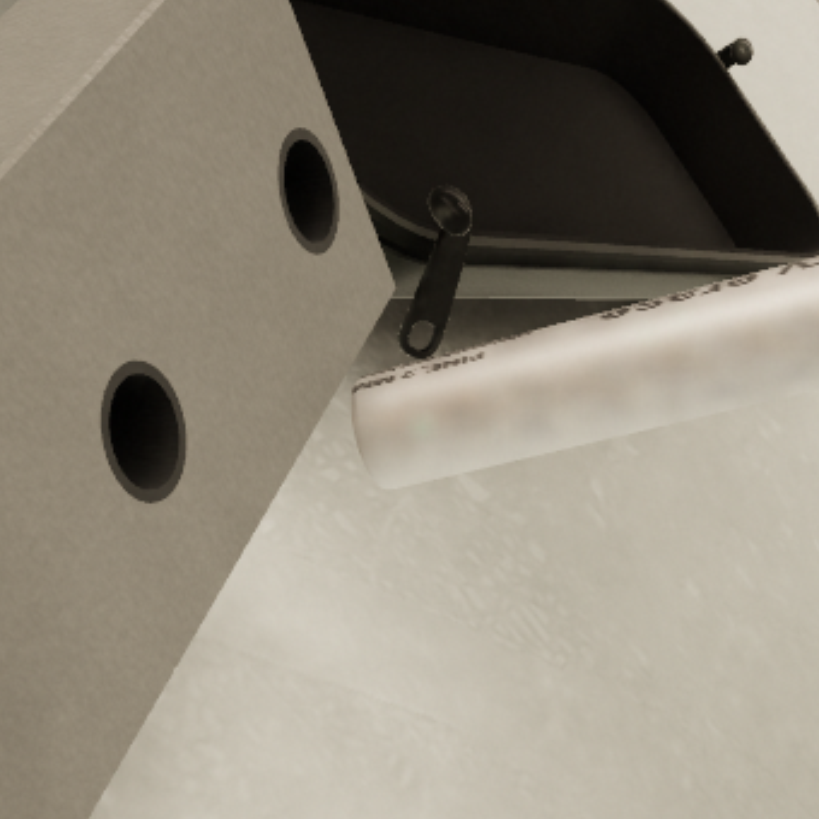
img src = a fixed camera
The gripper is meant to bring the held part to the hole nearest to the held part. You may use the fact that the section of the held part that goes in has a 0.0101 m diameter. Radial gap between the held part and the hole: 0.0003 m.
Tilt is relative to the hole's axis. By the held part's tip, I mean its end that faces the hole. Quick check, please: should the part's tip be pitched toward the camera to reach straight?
No
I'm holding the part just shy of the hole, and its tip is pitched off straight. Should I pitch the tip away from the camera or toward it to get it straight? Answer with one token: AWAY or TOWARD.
AWAY
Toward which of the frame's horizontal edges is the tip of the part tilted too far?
Toward the bottom edge
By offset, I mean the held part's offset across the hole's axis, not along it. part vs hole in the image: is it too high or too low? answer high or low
low
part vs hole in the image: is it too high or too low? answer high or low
low
